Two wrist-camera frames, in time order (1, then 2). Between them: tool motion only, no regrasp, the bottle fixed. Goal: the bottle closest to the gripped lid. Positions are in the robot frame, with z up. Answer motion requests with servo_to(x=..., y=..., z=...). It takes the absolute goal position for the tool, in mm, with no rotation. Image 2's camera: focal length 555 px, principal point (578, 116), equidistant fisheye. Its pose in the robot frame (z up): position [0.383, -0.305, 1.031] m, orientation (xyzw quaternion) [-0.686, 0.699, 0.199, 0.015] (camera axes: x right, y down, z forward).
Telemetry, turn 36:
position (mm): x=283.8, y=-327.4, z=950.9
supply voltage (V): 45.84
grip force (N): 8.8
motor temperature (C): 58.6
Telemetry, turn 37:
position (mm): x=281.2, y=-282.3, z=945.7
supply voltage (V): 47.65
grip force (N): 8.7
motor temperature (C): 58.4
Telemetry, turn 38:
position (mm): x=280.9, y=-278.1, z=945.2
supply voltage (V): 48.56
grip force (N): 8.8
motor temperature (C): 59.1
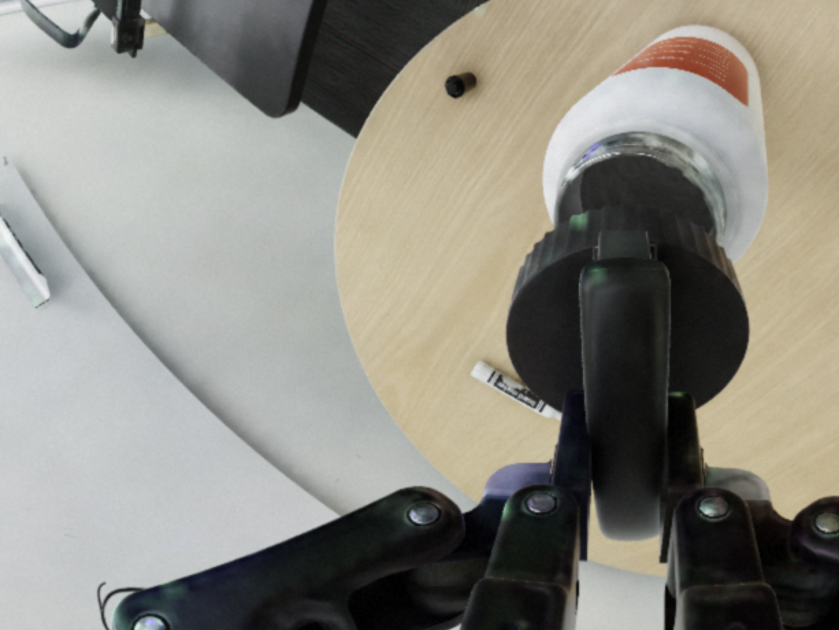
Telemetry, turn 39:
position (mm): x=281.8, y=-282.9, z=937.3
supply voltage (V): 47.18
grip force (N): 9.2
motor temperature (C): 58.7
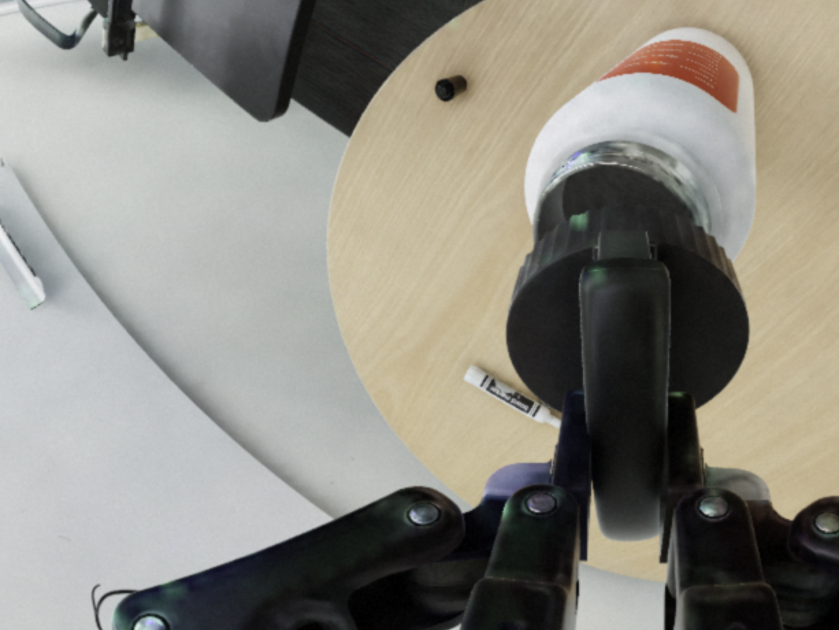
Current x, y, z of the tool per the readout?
x=281.8, y=-282.9, z=937.3
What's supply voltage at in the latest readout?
47.18 V
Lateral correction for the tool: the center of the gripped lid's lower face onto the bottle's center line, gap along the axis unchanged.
servo_to(x=293.9, y=-275.3, z=937.3)
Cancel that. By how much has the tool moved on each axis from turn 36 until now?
x=-2.0, y=44.5, z=-13.6
